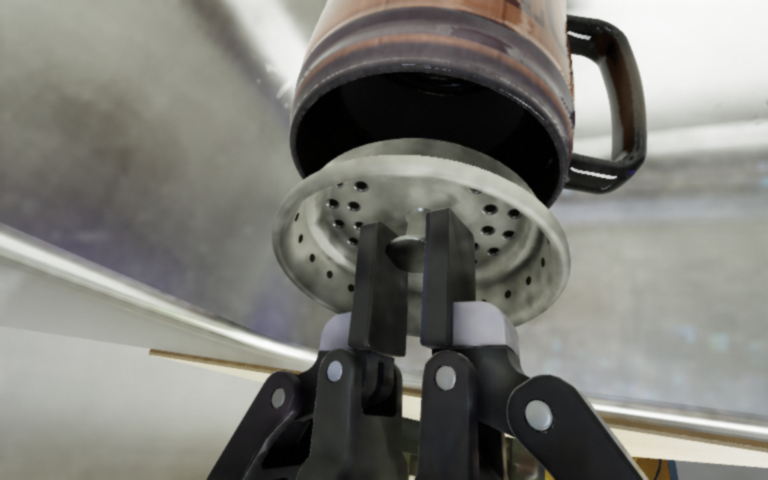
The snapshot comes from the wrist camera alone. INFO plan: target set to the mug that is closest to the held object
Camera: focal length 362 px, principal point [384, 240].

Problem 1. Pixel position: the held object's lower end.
[420, 216]
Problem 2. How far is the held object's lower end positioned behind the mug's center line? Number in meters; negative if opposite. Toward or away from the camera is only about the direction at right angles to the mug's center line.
0.0061
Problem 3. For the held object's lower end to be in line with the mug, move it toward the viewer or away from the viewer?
toward
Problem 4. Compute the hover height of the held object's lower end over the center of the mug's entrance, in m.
0.0093 m
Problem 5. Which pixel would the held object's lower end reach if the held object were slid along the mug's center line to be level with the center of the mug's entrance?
[423, 193]
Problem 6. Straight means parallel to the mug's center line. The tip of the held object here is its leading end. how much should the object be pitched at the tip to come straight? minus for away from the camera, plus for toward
+11°
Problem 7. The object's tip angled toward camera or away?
away
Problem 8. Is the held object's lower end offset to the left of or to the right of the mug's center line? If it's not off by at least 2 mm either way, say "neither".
neither
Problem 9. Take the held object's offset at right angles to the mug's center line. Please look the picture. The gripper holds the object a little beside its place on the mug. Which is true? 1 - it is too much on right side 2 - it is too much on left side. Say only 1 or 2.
1
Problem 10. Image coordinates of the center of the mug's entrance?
[421, 181]
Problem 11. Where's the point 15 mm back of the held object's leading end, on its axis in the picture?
[415, 253]
